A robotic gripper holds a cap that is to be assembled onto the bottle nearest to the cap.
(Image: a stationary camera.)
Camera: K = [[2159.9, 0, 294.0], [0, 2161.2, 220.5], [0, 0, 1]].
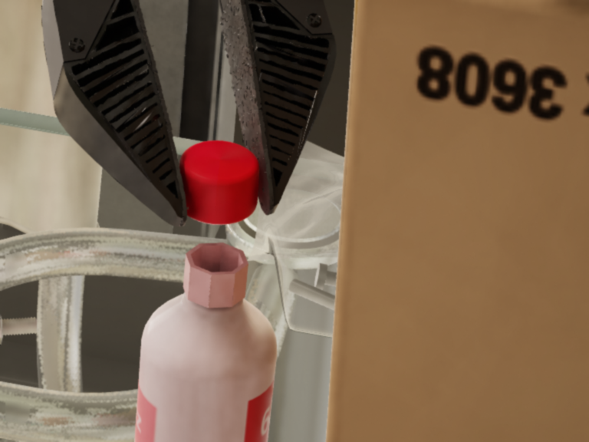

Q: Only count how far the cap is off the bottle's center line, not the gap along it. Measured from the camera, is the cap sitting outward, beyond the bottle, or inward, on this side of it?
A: Outward

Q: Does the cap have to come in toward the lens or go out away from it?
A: in

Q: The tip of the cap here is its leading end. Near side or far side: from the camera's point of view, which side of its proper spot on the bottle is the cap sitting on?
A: Far side

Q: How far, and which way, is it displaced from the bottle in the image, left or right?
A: 1.7 mm left

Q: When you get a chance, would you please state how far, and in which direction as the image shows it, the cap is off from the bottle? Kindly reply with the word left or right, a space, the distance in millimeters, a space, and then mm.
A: left 1.7 mm

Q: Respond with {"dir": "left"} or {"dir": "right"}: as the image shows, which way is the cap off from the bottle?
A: {"dir": "left"}

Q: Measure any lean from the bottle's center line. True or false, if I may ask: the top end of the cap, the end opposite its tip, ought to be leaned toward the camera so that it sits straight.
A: False

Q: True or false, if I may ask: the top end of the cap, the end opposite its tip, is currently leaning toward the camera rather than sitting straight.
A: True

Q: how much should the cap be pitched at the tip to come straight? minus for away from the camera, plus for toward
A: +4°
